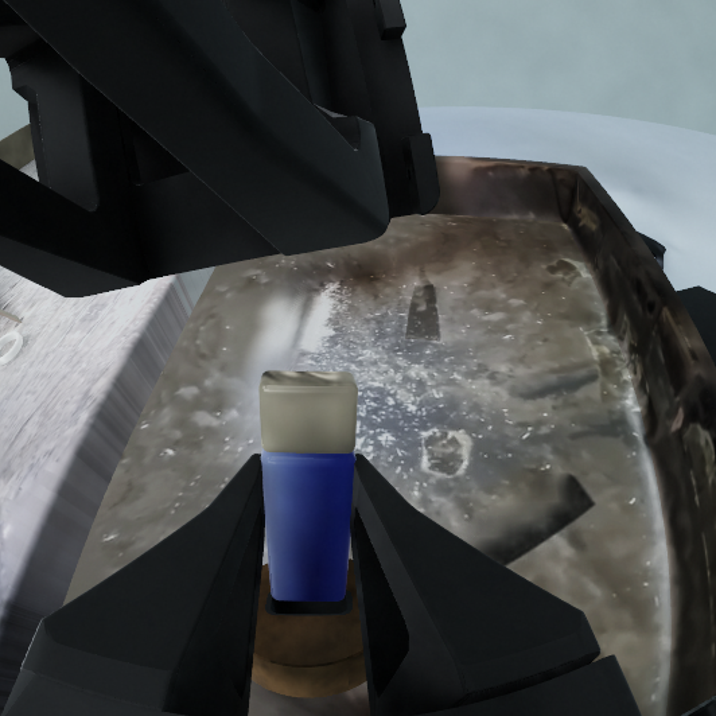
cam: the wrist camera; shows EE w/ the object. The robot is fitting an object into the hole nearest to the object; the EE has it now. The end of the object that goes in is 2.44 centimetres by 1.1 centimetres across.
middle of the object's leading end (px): [308, 592]
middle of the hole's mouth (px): [308, 602]
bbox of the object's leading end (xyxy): [272, 581, 343, 604]
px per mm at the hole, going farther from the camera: 2.0
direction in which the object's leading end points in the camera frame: [-0.01, 0.98, 0.20]
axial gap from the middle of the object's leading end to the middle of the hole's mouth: 2 mm

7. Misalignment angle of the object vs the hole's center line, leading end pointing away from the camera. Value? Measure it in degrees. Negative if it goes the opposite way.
+9

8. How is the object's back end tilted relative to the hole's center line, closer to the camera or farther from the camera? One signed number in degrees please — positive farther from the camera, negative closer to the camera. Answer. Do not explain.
-9

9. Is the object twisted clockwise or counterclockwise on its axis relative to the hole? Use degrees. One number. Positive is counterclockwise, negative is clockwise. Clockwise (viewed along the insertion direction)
+3

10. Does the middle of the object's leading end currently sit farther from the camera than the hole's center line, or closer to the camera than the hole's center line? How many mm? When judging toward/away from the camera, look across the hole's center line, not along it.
3 mm farther

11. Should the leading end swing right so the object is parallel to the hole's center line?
yes

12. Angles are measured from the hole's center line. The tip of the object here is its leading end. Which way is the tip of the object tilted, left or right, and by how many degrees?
Left, 4 degrees
